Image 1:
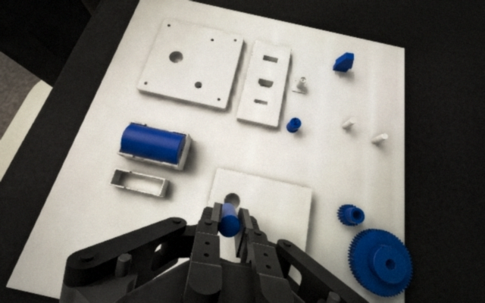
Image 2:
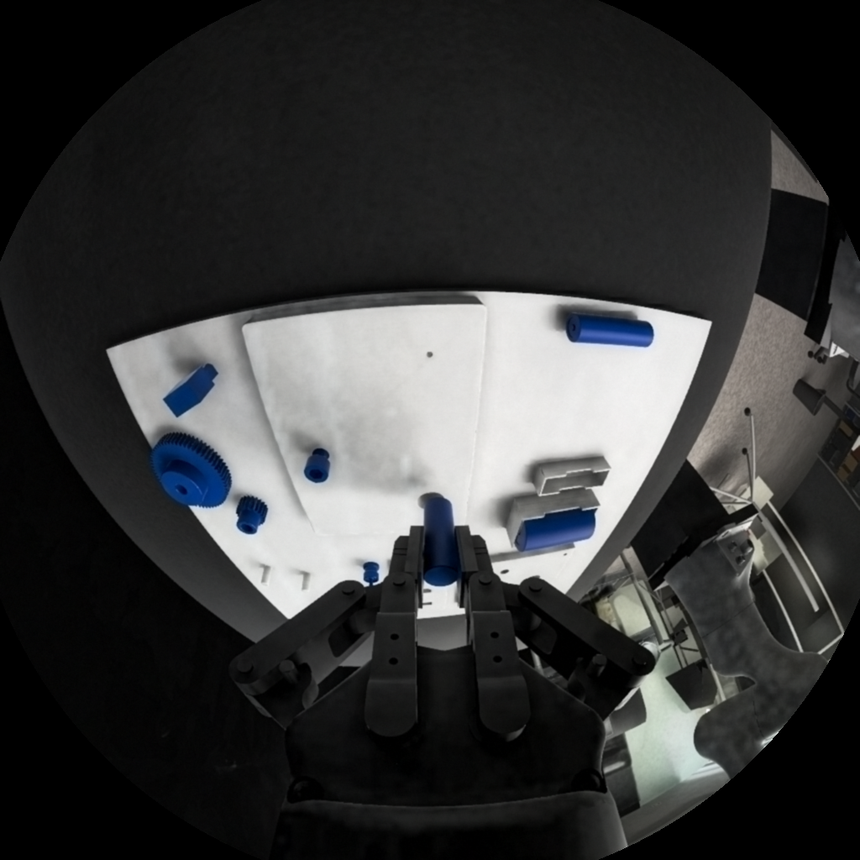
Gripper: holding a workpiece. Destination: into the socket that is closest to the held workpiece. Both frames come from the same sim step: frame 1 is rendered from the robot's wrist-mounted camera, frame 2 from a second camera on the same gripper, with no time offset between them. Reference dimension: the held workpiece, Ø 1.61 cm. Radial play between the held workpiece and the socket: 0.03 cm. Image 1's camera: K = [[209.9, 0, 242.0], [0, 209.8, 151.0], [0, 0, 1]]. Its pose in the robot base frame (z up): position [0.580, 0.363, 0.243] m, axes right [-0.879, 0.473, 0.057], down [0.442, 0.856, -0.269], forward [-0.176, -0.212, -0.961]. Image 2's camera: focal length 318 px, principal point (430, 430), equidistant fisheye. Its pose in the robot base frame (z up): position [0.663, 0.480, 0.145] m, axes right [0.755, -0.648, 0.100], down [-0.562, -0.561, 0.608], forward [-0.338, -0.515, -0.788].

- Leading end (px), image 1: (227, 211)
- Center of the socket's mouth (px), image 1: (232, 201)
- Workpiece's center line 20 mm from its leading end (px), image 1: (227, 216)
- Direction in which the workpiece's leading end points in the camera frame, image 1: [-0.10, 0.06, 0.99]
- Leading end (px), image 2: (438, 507)
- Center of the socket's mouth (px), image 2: (430, 501)
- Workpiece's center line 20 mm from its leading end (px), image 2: (439, 532)
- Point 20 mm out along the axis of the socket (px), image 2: (434, 527)
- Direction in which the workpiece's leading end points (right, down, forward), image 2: [-0.01, -0.45, 0.90]
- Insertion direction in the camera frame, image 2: [-0.10, -0.61, 0.79]
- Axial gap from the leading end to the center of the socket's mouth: 13.6 mm
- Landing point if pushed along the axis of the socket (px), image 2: (435, 489)
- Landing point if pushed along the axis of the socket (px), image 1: (227, 211)
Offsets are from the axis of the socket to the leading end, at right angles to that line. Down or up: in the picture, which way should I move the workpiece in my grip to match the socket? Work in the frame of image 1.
up
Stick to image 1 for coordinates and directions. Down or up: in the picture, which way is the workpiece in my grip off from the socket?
down
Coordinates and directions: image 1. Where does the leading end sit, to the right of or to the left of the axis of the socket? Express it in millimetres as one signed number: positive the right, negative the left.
-5.0
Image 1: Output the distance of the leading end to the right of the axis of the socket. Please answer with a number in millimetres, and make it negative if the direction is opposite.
-5.0
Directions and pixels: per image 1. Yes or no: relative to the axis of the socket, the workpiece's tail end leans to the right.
Yes
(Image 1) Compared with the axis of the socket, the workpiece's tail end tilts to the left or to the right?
Right
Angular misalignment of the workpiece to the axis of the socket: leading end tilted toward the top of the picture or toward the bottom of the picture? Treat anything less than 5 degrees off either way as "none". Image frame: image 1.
Up
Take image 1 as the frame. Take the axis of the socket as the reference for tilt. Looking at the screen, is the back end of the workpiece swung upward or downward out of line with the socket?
downward
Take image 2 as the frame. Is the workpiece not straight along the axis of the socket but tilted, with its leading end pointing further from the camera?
Yes
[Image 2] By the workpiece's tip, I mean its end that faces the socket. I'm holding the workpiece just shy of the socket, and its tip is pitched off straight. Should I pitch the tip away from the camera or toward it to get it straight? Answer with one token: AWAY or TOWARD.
TOWARD
